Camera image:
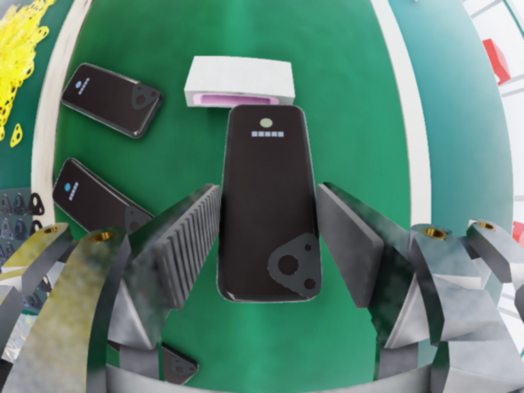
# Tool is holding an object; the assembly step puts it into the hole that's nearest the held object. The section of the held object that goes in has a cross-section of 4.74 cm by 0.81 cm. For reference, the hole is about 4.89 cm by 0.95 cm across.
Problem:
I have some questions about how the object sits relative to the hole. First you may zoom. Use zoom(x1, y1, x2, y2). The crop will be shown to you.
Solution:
zoom(120, 0, 420, 300)
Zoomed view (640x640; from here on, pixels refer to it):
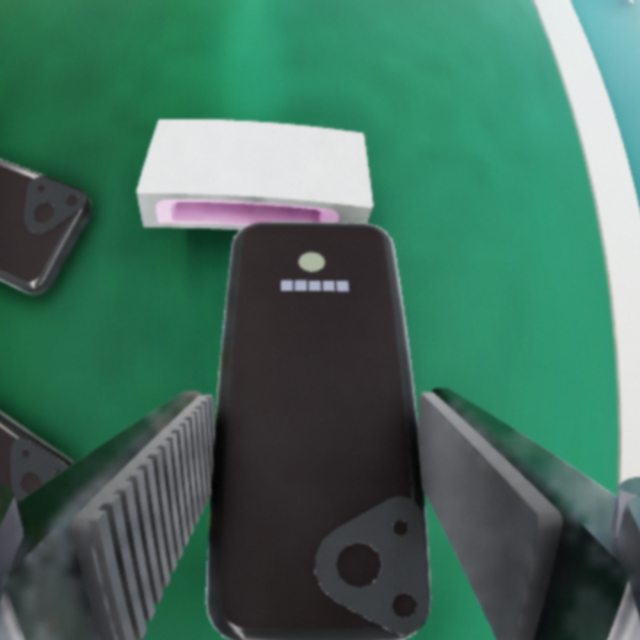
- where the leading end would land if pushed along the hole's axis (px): x=312, y=208
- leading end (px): x=312, y=227
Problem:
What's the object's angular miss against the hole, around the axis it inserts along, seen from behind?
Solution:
7 degrees counterclockwise
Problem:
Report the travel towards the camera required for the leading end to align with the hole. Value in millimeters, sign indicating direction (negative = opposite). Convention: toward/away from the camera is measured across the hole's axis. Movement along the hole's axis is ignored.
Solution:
-3.4
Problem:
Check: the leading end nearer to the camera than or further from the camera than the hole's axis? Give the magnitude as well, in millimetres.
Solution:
3.4 mm nearer
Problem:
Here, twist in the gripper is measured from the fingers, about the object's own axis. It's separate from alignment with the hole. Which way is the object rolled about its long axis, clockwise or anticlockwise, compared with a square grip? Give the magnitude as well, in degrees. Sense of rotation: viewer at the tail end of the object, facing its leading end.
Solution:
2° clockwise
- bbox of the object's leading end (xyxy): [246, 219, 378, 237]
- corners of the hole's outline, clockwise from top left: x=169, y=201, x=325, y=210, x=320, y=229, x=172, y=221
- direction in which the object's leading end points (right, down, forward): [-0.01, -0.92, 0.40]
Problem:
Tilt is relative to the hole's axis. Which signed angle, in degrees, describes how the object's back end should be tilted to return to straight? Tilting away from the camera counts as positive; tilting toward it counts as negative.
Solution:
+5°
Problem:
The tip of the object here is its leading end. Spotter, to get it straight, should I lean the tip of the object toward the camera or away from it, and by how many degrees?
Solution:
Toward the camera, 5°
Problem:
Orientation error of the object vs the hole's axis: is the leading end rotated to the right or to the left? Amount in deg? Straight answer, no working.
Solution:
0°
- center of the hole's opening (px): x=247, y=214
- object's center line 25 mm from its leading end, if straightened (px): x=313, y=294
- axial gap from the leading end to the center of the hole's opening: 8.2 mm
